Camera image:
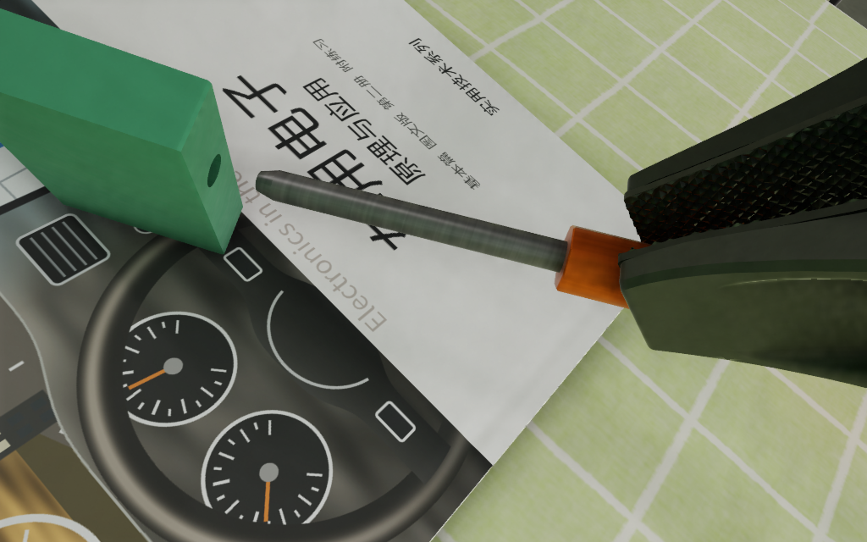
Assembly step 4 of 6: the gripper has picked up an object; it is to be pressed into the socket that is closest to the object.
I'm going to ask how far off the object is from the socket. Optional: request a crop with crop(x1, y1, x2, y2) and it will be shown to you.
crop(120, 80, 380, 340)
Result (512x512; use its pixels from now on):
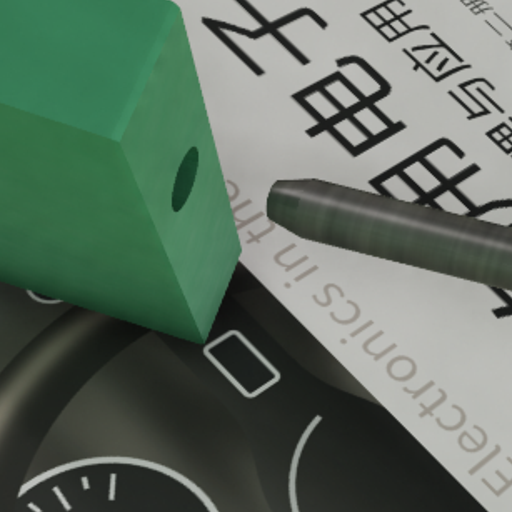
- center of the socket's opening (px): (185, 179)
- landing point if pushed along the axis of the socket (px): (183, 170)
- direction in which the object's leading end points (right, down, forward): [-0.97, -0.25, 0.08]
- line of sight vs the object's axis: 68°
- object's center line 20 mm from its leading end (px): (469, 248)
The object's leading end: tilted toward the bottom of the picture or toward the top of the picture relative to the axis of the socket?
down
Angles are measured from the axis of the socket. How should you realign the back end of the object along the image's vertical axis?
Tilt it down
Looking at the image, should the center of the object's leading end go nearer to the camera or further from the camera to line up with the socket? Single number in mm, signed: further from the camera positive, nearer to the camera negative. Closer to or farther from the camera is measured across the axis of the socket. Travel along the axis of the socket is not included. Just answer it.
1.5
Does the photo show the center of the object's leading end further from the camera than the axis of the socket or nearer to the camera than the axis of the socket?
nearer
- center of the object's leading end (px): (274, 200)
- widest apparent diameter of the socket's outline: 68 px
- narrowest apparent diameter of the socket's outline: 19 px
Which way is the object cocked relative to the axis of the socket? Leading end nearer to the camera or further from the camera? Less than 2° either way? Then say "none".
further
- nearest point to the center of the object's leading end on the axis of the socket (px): (275, 208)
